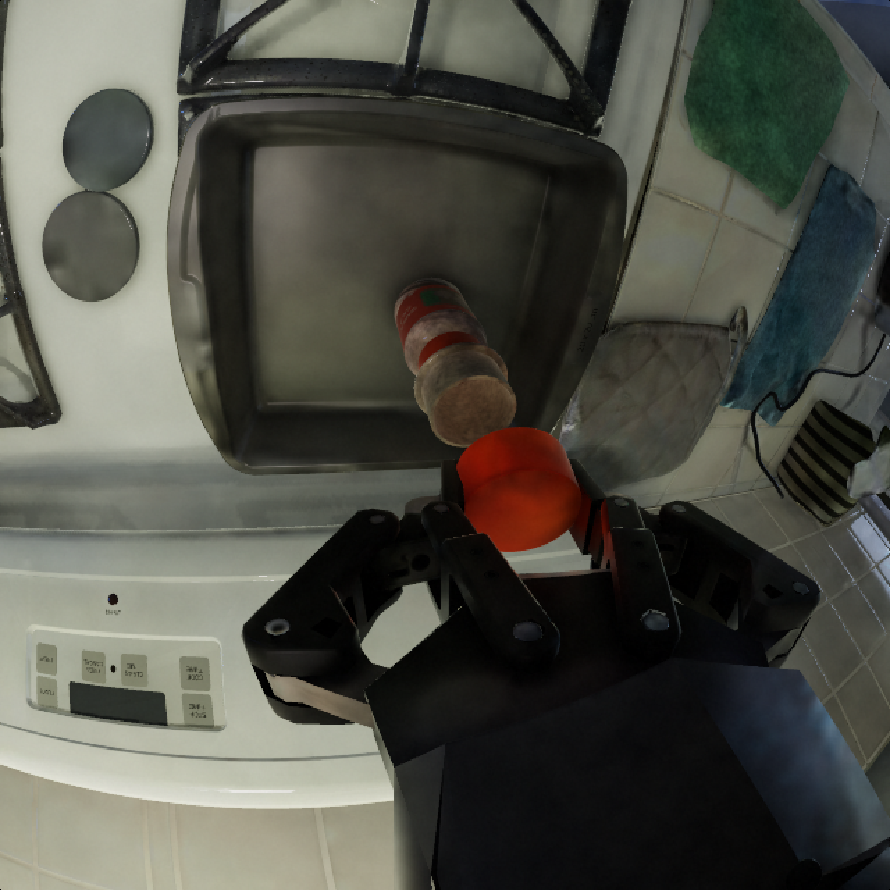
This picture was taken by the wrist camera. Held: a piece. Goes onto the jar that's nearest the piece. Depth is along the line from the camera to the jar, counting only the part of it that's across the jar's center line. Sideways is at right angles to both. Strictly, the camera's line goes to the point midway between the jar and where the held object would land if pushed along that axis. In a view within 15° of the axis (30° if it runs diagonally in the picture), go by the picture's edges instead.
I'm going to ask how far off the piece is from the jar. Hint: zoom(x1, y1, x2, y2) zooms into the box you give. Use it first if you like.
zoom(400, 360, 610, 570)
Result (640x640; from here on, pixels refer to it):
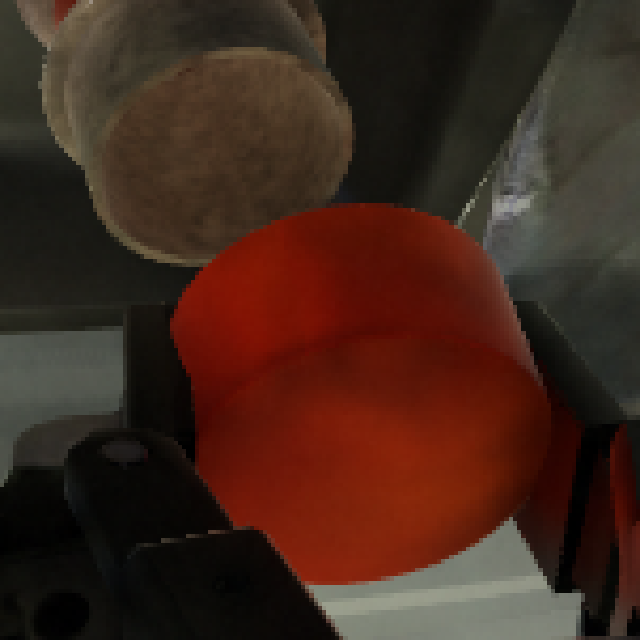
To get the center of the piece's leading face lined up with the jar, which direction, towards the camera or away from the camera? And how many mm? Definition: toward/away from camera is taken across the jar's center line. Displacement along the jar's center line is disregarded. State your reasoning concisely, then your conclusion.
Leading end at (339, 339), jar at (224, 163)
Gap along the axis ≈ 33.9 mm
Pushed straight on, it lands at (262, 174)
Its miss has a component of 25.6 px away from the camera
Scale that way ≈ 5.31 px/mm
Offset = 25.6 / 5.31 = 4.8 mm
So: 4.8 mm towards
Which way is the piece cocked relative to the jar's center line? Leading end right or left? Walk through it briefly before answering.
Leading end at (339, 339)
20 mm back along its center line: (367, 460)
If it were straight, that would be at (394, 459)
The difference has a component of 25.1 px left
At about 8.73 px/mm, that's 25.1 / 8.73 = 2.9 mm
Its rear end leans asin(2.9 / 20) = 8° that way, so its leading end points right
So: Right
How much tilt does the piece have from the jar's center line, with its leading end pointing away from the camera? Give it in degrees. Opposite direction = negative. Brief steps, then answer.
If it were straight, the piece would be seen about 50° from end-on
It's seen about 45° from end-on
Its rear end leans 50 - 45 = 5° towards the camera, so its leading end points away from the camera
So: 5
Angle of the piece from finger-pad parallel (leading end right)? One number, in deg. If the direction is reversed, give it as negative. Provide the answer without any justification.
-2
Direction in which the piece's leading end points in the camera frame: [-0.05, -0.65, 0.76]
